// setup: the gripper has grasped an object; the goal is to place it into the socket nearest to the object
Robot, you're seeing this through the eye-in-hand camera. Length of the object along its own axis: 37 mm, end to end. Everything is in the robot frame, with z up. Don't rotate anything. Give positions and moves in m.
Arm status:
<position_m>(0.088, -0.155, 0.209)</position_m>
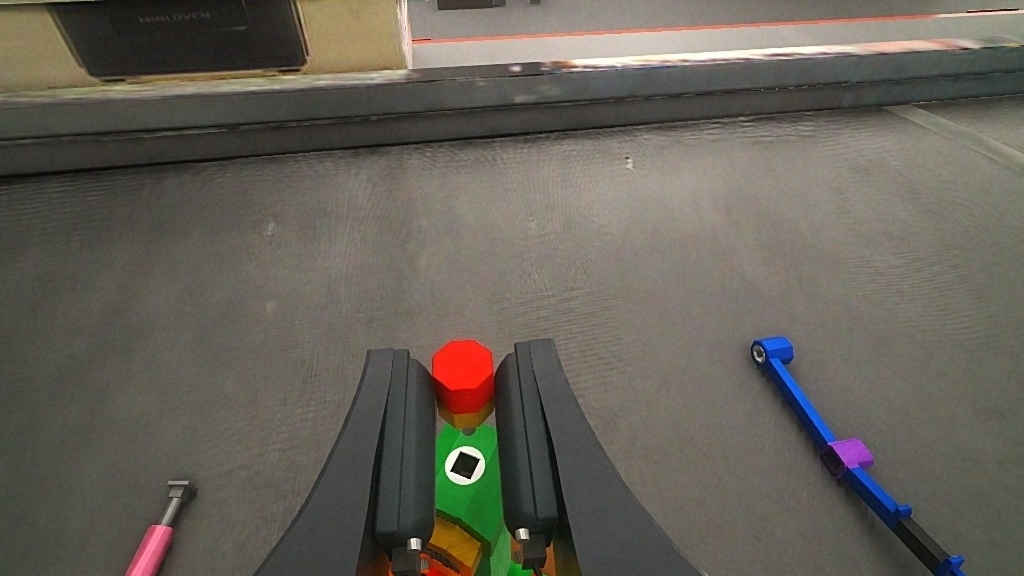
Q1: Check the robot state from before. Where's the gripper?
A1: (0.088, -0.155, 0.209)
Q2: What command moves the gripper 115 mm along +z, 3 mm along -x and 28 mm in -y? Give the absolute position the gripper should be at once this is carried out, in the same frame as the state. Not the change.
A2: (0.085, -0.183, 0.324)
